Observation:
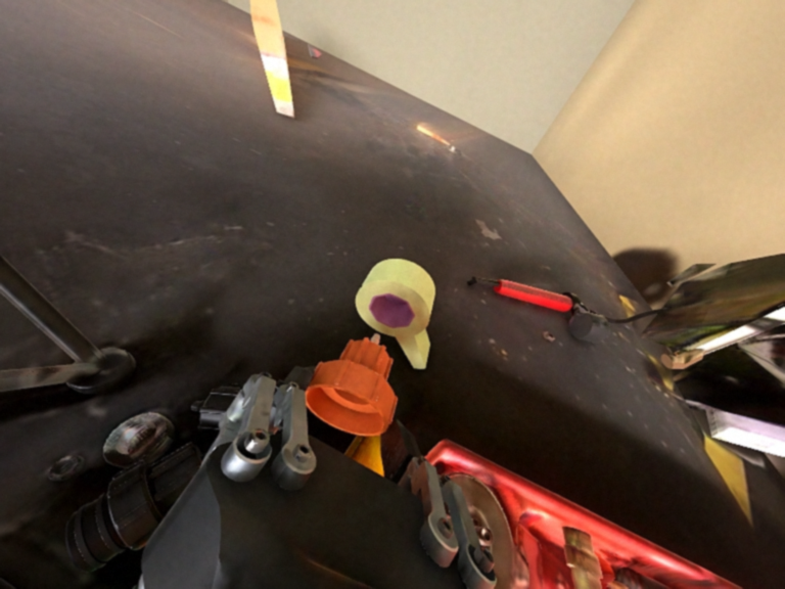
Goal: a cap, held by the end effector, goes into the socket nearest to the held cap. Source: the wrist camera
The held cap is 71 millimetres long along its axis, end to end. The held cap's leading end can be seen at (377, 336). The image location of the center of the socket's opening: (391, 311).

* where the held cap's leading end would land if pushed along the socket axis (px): (386, 313)
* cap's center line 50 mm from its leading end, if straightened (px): (355, 387)
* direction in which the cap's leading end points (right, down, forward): [0.26, -0.57, 0.78]
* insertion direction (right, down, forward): [0.27, -0.63, 0.73]
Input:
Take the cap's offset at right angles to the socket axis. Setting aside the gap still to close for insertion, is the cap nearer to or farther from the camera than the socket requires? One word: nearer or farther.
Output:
farther
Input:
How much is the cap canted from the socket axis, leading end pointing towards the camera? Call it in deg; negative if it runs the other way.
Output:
-4.4
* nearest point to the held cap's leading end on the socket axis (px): (382, 334)
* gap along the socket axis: 29.3 mm
